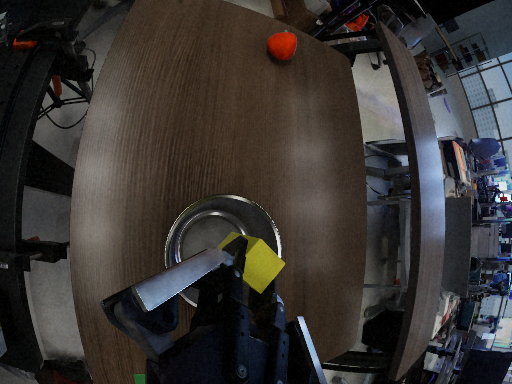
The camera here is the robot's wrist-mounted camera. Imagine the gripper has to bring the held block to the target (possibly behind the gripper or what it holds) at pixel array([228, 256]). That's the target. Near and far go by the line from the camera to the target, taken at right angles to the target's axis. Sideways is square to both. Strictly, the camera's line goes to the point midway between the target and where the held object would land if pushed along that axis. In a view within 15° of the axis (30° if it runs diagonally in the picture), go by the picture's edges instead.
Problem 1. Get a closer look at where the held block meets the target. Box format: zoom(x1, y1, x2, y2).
zoom(90, 134, 340, 384)
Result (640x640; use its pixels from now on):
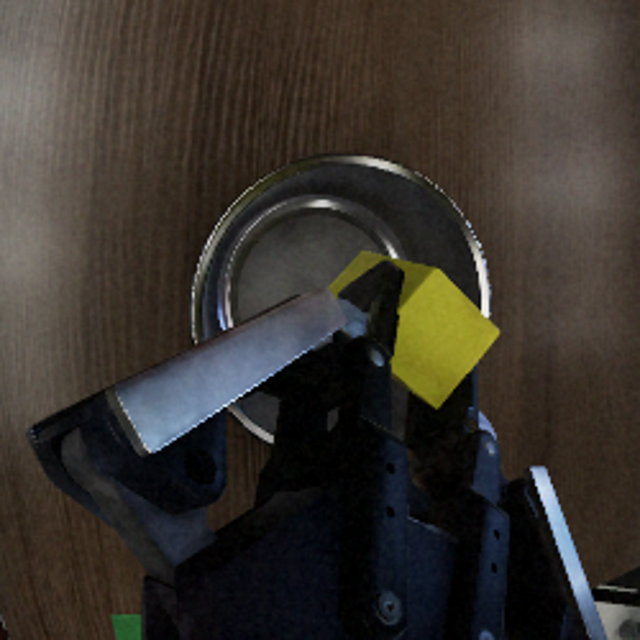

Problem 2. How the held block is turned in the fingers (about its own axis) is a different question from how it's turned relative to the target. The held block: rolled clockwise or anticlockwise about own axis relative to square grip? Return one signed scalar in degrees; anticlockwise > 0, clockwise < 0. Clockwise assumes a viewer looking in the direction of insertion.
-1

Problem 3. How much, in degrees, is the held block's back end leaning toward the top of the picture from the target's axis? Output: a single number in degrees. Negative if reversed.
-1

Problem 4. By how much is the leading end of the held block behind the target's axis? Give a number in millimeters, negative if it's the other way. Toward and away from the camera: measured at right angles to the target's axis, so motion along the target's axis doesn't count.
+1

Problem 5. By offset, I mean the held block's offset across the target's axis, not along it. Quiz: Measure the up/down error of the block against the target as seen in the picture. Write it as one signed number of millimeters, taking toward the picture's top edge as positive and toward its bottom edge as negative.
+4 mm

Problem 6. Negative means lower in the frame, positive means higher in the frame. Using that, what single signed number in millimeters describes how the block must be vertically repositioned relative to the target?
-4 mm

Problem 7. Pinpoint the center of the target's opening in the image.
(354, 313)

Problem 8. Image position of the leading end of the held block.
(363, 304)

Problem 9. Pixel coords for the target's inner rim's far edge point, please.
(473, 363)

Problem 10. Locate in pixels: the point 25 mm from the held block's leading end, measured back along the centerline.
(390, 317)

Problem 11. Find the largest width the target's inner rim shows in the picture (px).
298

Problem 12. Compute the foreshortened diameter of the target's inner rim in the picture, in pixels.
284

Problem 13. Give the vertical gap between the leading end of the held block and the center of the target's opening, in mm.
2

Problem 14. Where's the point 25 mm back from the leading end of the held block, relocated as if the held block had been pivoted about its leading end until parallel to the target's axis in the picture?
(391, 316)

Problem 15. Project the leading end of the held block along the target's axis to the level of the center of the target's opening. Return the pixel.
(362, 303)

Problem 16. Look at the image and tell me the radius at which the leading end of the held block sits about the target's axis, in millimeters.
4
